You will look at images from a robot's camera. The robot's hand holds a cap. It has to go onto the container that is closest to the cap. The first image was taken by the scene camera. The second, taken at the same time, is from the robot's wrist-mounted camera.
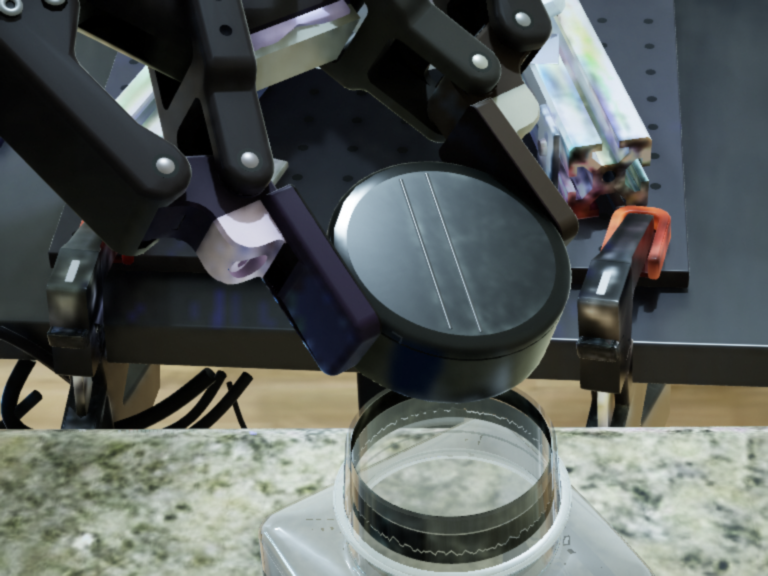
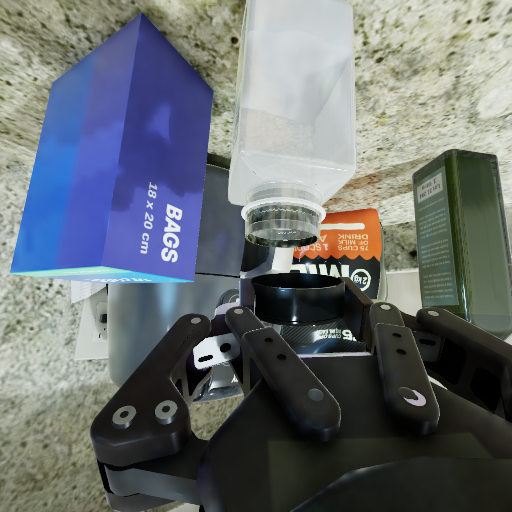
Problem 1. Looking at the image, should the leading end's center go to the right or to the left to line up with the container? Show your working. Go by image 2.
Leading end at [296, 279], container at [282, 239]
Gap along the axis ≈ 28.0 mm
Pushed straight on, it lands at [297, 233]
Its miss has a component of 15.1 px to the right
Scale that way ≈ 1.59 px/mm
Offset = 15.1 / 1.59 = 9.5 mm
So: Left
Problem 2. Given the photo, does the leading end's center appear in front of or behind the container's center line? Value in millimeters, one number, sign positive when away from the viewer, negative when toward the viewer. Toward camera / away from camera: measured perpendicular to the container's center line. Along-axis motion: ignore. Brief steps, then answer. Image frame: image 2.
Image 2: leading end at [296, 279], container at [282, 239]
Image 1: leading end at [432, 306], container at [450, 443]
Let g be the gap along the axis, d the offset away from image 2's camera, and s the offset to the right in image 2
s ≈ 9.5 mm
In image 2 it looks 23.5 mm out along the axis: 0.96 g + 0.27 d - 0.01 s = 23.5
In image 1 it looks -3.3 mm across the axis (right is positive): 0.76 d + 0.66 s = -3.3
Solving: g = 28.1 mm, d = -12.6 mm
So: -12.6
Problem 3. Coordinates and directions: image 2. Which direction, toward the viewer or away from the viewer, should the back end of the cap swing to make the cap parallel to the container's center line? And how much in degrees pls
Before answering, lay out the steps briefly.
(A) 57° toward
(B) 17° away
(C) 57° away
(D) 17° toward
If it were straight, the cap would be seen about 83° from end-on
It's seen about 100° from end-on
Its back end leans 100 - 83 = 17° away from the viewer, so its leading end points toward the viewer
So: D
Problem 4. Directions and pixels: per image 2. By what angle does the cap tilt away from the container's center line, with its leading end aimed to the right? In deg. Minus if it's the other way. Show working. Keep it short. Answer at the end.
Leading end at [296, 279]
10 mm back along its center line: [296, 296]
If it were straight, that would be at [295, 296]
The difference has a component of 0.4 px to the right
At about 1.72 px/mm, that's 0.4 / 1.72 = 0.2 mm
Its back end leans asin(0.2 / 10) = 1° that way, so its leading end points to the left
So: -1
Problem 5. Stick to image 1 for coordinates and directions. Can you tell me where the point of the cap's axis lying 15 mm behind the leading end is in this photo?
[447, 263]
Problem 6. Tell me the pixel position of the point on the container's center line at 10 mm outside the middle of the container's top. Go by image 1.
[449, 411]
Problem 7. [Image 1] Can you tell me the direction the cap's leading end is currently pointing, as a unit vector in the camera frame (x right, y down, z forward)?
[-0.20, 0.63, 0.75]
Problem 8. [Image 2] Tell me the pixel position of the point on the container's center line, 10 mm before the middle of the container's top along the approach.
[281, 254]
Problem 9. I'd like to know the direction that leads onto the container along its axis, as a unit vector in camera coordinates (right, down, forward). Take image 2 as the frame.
[0.05, -0.98, 0.21]
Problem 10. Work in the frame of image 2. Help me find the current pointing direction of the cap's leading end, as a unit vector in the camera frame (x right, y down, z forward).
[-0.01, -1.00, -0.09]
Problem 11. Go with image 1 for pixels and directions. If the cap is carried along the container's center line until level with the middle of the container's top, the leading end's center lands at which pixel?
[435, 397]
